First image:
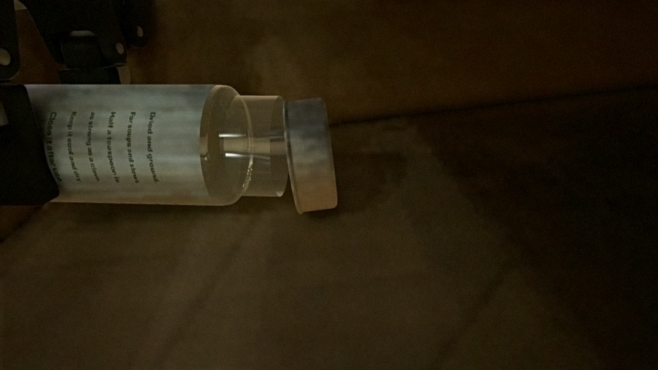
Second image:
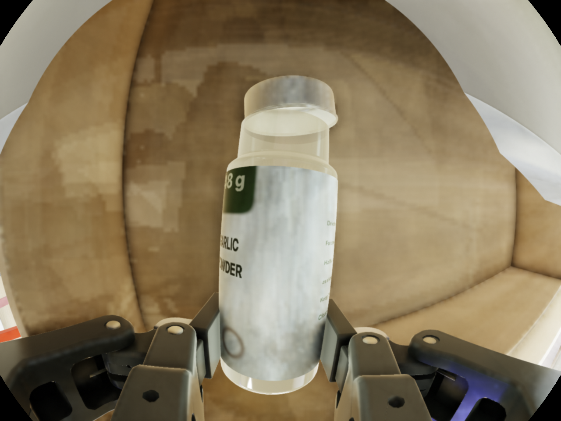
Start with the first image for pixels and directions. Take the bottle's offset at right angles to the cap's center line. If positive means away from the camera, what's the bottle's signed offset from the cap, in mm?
+2 mm

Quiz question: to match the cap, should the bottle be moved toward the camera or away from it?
Toward it

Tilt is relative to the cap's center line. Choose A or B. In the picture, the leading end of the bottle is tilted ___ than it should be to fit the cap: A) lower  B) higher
A

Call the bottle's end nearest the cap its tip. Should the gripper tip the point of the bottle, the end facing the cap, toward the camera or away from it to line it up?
Away from it

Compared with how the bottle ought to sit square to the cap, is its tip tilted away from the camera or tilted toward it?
Toward it

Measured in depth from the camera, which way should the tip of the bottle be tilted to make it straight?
Away from the camera

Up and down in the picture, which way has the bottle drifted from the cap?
Up

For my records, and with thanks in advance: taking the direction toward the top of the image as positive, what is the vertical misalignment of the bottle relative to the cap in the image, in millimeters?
+4 mm
